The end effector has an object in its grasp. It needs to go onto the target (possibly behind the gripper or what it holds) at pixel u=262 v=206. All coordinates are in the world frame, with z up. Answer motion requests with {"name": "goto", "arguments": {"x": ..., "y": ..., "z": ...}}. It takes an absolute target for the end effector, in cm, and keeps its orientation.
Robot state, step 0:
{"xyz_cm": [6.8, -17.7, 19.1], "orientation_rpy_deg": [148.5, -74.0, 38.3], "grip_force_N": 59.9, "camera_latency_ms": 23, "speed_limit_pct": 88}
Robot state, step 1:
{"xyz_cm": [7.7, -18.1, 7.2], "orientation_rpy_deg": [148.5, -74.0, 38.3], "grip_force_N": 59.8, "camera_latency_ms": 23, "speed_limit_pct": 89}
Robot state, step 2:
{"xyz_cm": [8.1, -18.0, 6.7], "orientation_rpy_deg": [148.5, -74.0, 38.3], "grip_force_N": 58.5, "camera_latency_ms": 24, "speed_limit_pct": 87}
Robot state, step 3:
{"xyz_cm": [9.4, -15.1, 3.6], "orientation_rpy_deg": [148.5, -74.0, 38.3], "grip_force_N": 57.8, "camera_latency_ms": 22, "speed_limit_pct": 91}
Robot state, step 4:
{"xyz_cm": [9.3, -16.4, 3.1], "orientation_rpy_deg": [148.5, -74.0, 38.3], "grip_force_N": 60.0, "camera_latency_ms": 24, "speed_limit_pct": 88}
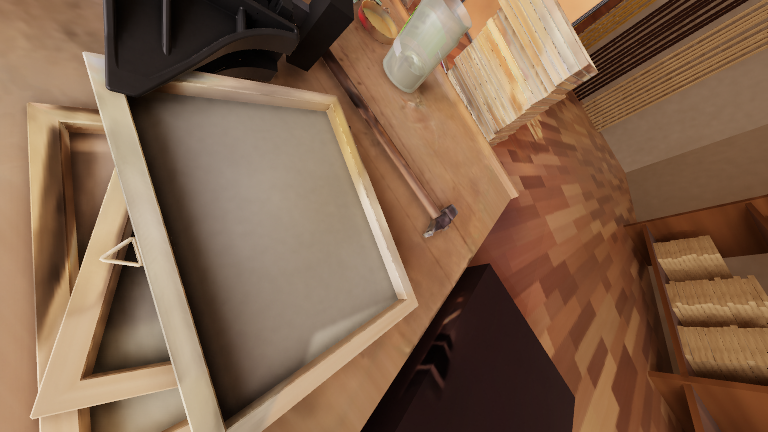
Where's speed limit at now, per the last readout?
88%
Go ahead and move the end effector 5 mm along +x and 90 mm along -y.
{"name": "goto", "arguments": {"x": 9.8, "y": -25.4, "z": 3.1}}
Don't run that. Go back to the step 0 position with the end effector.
{"name": "goto", "arguments": {"x": 6.8, "y": -17.7, "z": 19.1}}
